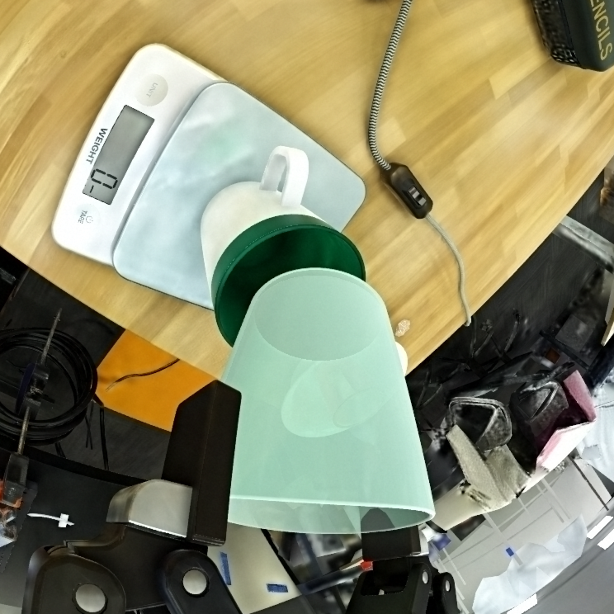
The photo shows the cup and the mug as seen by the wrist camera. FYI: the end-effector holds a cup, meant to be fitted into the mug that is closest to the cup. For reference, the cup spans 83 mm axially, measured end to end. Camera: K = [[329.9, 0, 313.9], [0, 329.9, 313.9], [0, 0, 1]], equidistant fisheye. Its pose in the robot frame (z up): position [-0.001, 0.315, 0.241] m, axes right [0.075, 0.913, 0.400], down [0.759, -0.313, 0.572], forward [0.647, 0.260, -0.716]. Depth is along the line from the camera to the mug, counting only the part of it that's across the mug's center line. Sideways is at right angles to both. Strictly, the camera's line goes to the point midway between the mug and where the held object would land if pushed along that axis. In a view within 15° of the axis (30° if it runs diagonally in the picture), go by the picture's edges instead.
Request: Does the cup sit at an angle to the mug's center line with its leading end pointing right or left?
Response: right
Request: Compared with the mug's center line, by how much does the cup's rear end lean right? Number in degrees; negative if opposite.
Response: -27
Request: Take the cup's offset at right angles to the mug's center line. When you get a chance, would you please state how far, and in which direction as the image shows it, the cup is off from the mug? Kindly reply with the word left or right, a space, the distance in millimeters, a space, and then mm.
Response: right 3.6 mm
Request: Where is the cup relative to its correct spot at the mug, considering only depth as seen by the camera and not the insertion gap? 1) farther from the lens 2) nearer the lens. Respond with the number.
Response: 1
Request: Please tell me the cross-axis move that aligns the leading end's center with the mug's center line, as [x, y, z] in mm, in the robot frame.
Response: [-0.5, -4.0, 0.0]
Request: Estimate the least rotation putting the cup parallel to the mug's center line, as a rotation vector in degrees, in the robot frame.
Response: [-27, -7, 0]
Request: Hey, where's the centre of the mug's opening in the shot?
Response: x=296, y=301
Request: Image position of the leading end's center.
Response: x=317, y=319
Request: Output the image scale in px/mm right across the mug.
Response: 2.2
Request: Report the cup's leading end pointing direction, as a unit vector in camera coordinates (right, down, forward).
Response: [0.04, -0.73, 0.68]
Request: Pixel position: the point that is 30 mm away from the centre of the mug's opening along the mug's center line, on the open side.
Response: x=323, y=343
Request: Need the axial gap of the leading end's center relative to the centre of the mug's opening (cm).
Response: 1.55
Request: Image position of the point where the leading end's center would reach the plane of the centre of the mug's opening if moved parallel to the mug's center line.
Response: x=304, y=299
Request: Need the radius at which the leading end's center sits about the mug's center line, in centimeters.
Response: 0.41
